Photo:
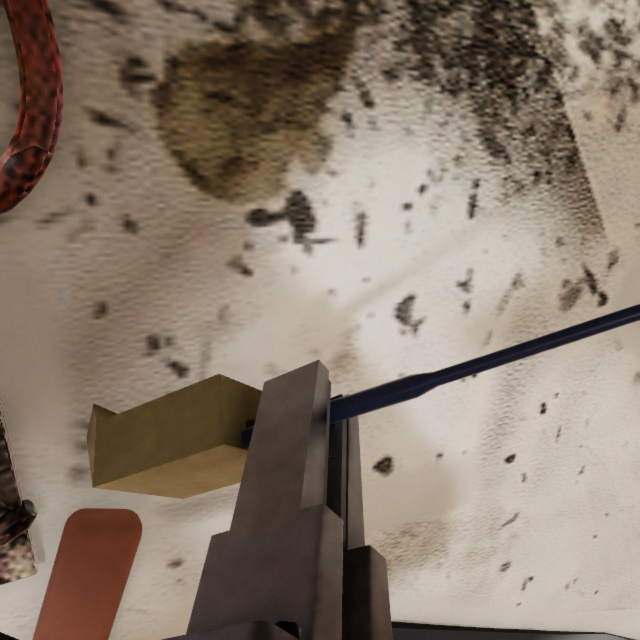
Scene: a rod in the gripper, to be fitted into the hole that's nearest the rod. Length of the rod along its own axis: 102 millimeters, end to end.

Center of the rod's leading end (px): [247, 439]
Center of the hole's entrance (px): [253, 427]
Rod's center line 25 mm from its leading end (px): [331, 412]
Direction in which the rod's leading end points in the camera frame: [-0.84, 0.34, 0.42]
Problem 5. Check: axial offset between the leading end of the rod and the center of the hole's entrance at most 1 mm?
Yes
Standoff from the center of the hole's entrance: 0.7 mm
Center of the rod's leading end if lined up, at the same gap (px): [255, 427]
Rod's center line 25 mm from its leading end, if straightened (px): [331, 411]
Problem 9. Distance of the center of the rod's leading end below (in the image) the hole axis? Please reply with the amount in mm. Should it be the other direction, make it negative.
2.3
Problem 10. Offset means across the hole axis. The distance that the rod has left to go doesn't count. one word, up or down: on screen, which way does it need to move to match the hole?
up
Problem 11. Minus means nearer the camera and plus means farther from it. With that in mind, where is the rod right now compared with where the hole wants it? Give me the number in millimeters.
-4.9 mm
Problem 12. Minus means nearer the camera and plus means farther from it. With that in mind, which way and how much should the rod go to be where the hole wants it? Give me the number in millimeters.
+4.9 mm
